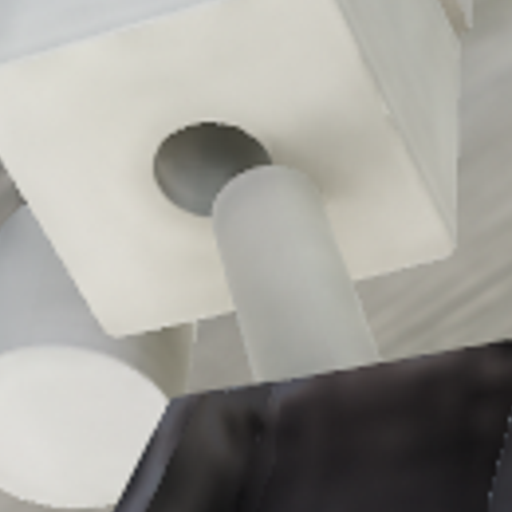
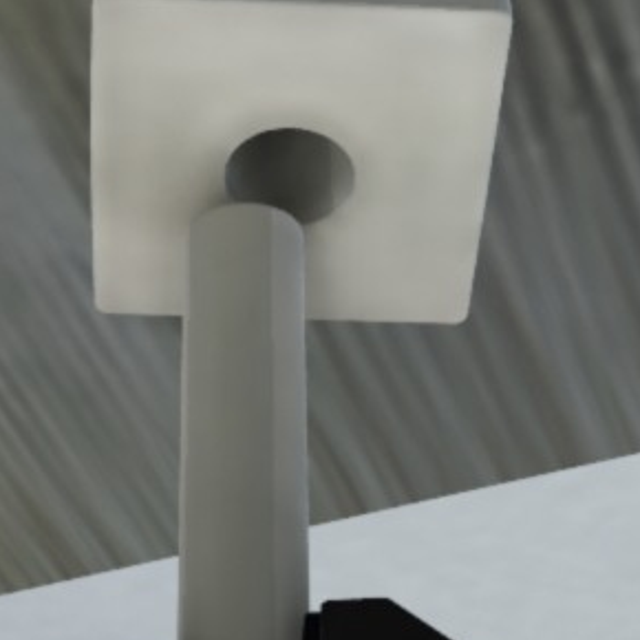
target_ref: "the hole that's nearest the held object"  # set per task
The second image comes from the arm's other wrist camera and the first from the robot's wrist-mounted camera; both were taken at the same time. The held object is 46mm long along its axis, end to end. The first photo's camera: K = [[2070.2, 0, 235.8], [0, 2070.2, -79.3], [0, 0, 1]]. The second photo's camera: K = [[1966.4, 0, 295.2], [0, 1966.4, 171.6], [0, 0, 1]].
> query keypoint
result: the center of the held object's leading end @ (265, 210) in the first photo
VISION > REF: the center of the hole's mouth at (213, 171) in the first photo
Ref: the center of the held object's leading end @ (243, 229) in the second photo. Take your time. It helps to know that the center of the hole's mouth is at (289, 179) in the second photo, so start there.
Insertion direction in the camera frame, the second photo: [-0.02, -0.66, 0.75]

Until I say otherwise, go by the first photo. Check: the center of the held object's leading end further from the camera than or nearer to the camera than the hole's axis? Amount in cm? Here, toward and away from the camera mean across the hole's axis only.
0.13 cm further

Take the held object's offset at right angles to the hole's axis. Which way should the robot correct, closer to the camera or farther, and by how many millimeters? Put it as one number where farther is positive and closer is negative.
-1.3 mm
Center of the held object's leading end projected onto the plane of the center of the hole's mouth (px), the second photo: (243, 210)
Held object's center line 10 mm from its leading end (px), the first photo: (290, 288)
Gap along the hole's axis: 0.21 cm
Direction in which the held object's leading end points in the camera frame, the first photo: [-0.17, -0.44, 0.88]
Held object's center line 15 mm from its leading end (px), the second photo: (243, 417)
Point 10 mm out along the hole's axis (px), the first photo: (199, 261)
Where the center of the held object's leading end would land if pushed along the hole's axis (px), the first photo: (267, 191)
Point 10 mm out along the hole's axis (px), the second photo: (291, 275)

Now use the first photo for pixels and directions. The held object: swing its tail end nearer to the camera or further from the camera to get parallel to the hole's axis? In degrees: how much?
9.1° further

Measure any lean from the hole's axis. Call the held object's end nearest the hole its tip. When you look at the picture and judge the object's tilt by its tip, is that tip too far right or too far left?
The tip is too far left.

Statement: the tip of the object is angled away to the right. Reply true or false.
false

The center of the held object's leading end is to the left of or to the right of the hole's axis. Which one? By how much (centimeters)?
0.44 cm right

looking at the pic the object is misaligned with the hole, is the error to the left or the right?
to the right

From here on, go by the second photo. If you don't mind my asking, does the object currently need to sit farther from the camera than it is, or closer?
closer

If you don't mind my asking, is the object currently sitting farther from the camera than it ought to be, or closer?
farther

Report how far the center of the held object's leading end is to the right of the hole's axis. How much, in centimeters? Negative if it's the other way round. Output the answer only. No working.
-0.34

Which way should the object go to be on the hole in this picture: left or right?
right
